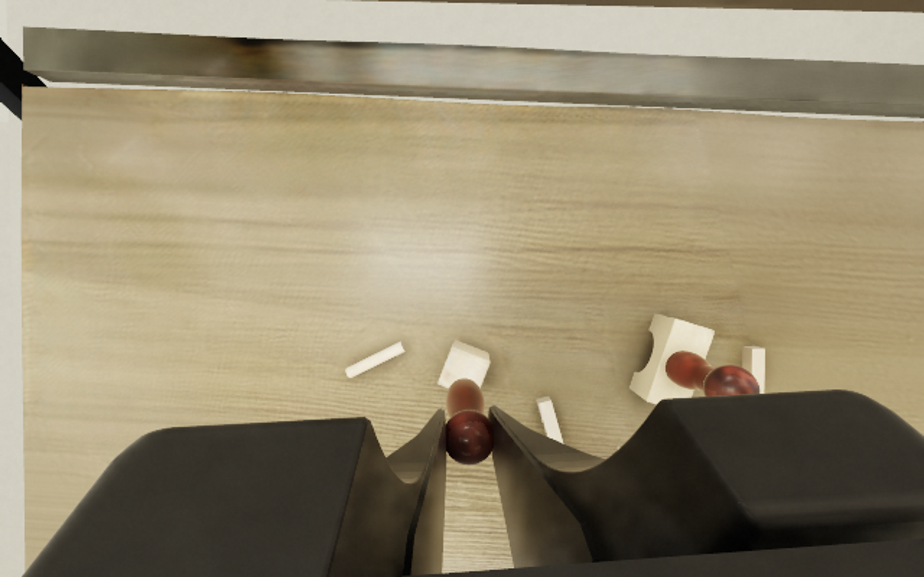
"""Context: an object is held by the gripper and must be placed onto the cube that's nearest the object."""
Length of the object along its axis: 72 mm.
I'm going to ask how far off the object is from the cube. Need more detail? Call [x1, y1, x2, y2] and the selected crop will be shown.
[370, 290, 600, 520]
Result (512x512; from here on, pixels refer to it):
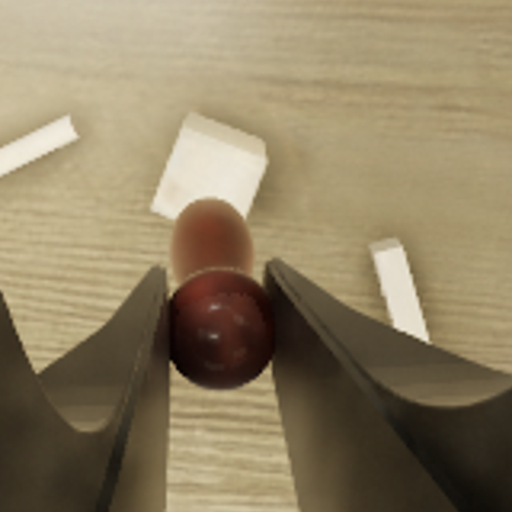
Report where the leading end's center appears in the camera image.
(209, 233)
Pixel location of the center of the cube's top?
(209, 186)
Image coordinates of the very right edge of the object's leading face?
(246, 236)
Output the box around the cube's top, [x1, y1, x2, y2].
[149, 127, 268, 246]
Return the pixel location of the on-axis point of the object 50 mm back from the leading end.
(219, 303)
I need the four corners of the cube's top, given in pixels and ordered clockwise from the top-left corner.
(182, 127), (268, 161), (235, 246), (149, 212)
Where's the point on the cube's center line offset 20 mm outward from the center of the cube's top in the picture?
(207, 206)
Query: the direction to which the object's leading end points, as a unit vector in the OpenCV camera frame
[-0.03, 0.05, 1.00]
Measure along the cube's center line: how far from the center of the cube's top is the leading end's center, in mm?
Hard to tell at this size: roughly 49 to 76 mm. A closer look would settle it.
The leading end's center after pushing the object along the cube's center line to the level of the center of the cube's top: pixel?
(213, 166)
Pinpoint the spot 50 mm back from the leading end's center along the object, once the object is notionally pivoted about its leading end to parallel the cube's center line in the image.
(203, 331)
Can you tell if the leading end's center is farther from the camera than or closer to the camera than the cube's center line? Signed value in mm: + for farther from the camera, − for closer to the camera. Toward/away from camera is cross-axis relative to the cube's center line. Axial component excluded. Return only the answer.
-6.6
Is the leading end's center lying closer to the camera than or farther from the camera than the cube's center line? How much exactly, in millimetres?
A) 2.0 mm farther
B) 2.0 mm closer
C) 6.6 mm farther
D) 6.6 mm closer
D
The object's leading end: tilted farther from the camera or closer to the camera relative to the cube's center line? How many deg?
Farther, 6 degrees
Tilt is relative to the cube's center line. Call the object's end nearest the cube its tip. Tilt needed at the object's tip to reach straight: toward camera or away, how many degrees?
Toward, 6°
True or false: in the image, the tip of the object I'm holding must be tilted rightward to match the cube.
True
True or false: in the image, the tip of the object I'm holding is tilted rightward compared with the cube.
False
